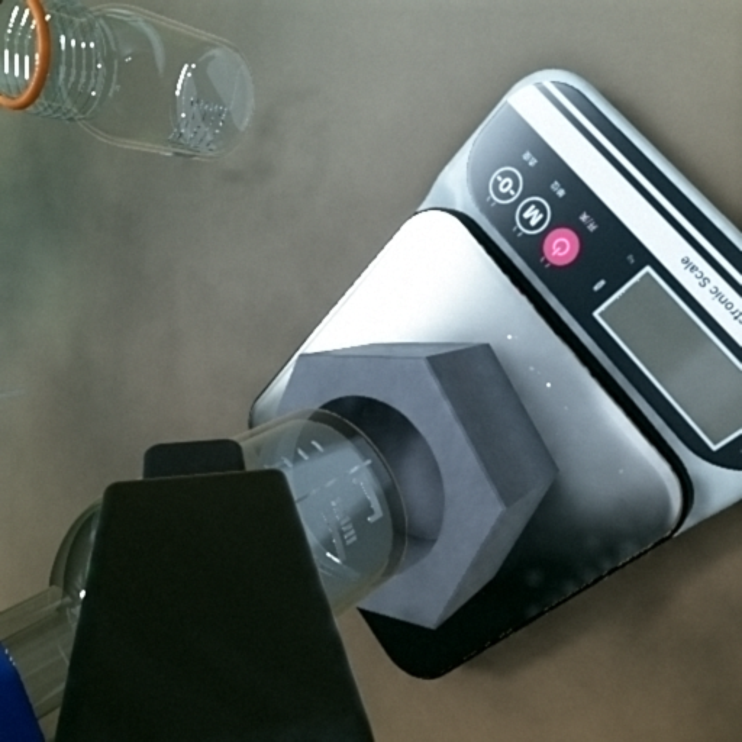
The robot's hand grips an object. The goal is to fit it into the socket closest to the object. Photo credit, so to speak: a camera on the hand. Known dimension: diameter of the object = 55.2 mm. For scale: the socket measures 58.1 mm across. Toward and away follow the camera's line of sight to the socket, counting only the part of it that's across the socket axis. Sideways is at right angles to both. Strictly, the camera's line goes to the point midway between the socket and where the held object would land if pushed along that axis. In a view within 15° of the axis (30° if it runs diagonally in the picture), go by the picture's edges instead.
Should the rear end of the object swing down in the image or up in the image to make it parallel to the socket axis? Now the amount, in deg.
Up, 4°

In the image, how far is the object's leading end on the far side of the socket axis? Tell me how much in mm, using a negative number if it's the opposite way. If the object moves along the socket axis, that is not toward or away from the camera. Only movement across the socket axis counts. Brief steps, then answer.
Leading end at (341, 493), socket at (362, 486)
Gap along the axis ≈ 16.3 mm
Pushed straight in, it lands at (373, 479)
Its miss has a component of 12.1 px towards the camera
Scale that way ≈ 2.51 px/mm
Offset = 12.1 / 2.51 = 4.8 mm
Final answer: -4.8

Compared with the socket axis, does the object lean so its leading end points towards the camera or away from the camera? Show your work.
If it were straight, the object would be seen about 41° from end-on
It's seen about 55° from end-on
Its rear end leans 55 - 41 = 14° away from the camera, so its leading end points towards the camera
Final answer: Towards

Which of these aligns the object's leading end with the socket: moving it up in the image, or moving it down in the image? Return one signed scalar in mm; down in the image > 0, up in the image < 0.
0.7

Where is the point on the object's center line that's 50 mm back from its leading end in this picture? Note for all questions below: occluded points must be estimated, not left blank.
(192, 579)

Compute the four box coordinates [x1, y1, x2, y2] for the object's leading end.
[282, 408, 410, 576]

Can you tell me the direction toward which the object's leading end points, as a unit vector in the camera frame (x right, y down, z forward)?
[0.68, -0.29, 0.67]

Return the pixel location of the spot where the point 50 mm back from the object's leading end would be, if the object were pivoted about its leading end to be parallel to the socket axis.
(209, 553)
